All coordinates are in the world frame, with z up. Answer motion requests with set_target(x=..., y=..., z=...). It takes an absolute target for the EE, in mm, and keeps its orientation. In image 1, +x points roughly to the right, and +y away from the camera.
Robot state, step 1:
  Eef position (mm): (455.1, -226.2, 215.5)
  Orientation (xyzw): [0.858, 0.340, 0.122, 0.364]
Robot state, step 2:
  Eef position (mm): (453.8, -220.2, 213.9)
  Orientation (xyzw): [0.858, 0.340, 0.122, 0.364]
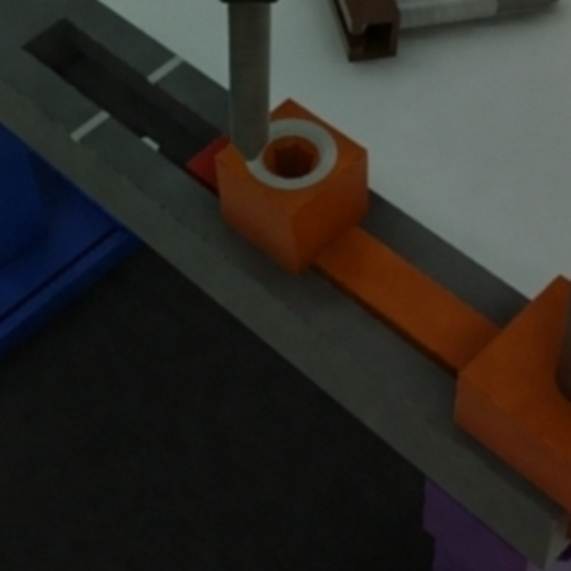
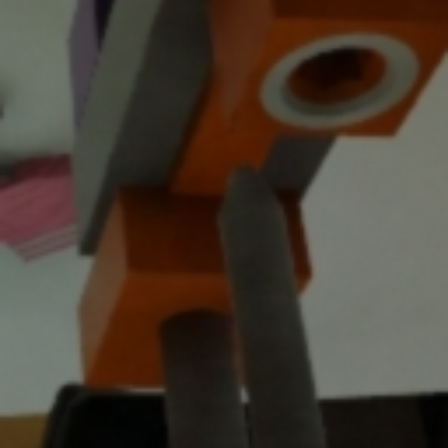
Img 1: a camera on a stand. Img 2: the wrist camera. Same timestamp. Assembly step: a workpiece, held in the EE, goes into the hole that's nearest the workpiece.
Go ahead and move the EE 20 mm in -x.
set_target(x=433.8, y=-220.2, z=213.9)
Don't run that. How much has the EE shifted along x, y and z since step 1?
(-1.3, 6.0, -1.6)
